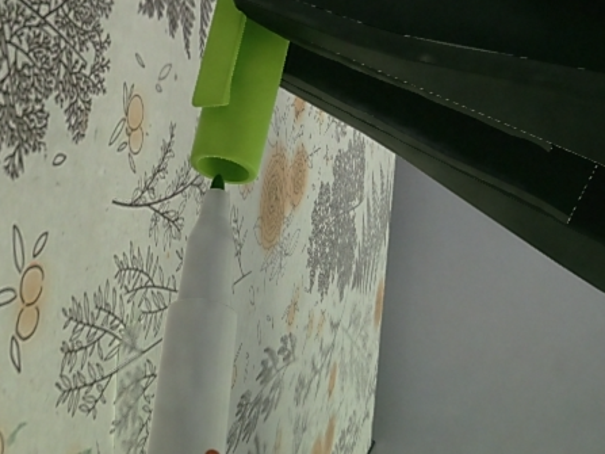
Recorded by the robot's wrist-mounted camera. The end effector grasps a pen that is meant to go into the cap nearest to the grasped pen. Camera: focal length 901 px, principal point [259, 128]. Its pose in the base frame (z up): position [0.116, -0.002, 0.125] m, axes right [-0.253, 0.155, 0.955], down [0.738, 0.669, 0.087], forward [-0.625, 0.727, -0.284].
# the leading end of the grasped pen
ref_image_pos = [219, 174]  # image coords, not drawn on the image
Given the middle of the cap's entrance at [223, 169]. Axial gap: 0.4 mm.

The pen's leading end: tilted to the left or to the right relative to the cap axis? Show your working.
Leading end at [219, 174]
30 mm back along its center line: [197, 355]
If it were straight, that would be at [172, 361]
The difference has a component of 22.6 px to the right
At about 7.01 px/mm, that's 22.6 / 7.01 = 3.2 mm
Its tail end leans asin(3.2 / 30) = 6° that way, so its leading end points to the left
Answer: Left
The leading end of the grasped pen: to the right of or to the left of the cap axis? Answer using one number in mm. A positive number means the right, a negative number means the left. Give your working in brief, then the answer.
Leading end at [219, 174], cap at [223, 169]
Gap along the axis ≈ 0.4 mm
Pushed straight in, it lands at [219, 172]
Its miss has a component of 2.7 px to the left
Scale that way ≈ 6.31 px/mm
Offset = 2.7 / 6.31 = 0.4 mm
Answer: -0.4
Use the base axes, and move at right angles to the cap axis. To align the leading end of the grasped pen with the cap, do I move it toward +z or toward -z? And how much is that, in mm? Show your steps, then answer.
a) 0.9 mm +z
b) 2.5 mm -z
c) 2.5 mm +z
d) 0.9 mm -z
Move to the right ≈ 0.4 mm, along [-0.09, 0.33, 0.94]
Move further from the camera ≈ -1.5 mm, along [-0.24, 0.91, -0.35]
z: 0.4 × 0.94 + -1.5 × -0.35 = 0.9 mm
Answer: a
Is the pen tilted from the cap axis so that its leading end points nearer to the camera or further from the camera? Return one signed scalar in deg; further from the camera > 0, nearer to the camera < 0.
+10
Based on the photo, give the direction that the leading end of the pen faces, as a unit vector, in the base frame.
[-0.98, -0.12, -0.16]
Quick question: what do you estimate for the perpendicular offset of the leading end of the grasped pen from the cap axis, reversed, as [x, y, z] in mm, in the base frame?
[0.3, -1.3, 0.9]
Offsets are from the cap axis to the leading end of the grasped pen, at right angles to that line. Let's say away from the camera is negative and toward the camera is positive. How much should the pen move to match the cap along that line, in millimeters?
+1.5 mm
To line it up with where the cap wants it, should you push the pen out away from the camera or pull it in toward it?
Pull in
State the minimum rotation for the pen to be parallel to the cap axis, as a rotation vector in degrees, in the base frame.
[-2, 9, 7]
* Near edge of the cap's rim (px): [225, 159]
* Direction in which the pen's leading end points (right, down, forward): [0.08, -0.82, 0.57]
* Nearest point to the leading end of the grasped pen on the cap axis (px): [222, 171]
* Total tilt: 12°
